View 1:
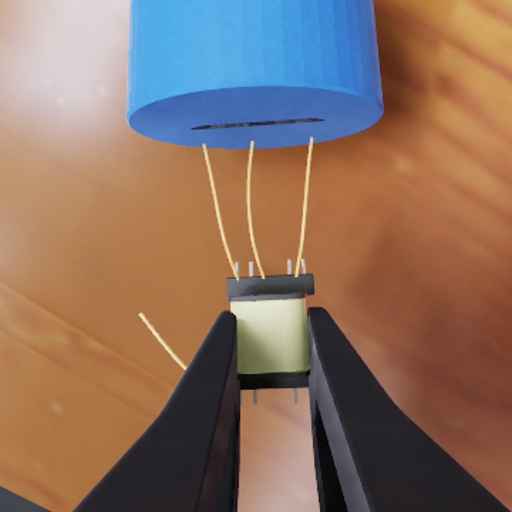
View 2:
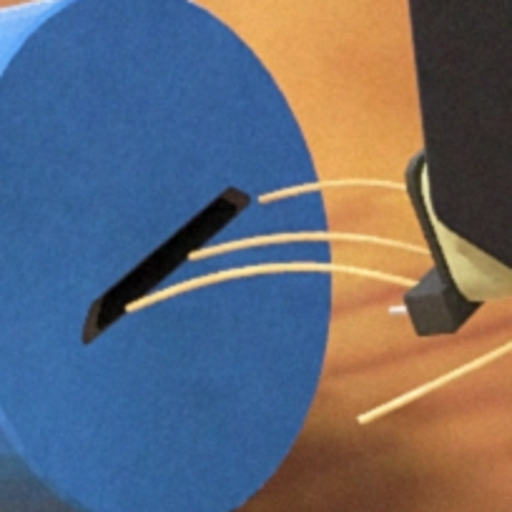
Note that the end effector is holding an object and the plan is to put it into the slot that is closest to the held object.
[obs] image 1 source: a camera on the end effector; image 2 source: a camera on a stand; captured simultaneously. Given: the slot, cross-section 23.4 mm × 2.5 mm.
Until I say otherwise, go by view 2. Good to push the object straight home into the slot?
Yes. It's lined up and straight, so push it straight in.
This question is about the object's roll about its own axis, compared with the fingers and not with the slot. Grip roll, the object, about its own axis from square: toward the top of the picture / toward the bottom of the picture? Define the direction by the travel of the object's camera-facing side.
Down
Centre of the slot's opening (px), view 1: (256, 123)
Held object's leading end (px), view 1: (257, 140)
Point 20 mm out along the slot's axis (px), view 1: (259, 223)
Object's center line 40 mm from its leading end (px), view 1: (265, 355)
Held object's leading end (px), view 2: (196, 250)
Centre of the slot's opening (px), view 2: (167, 257)
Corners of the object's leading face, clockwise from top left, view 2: (126, 302), (257, 195), (260, 204), (130, 311)
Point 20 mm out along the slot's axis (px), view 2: (337, 239)
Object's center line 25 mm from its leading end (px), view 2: (417, 219)
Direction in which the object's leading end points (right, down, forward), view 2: [-0.78, 0.10, 0.62]
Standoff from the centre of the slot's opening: 3.6 mm
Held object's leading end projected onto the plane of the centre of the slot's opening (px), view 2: (167, 254)
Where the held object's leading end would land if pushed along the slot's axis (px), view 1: (257, 123)
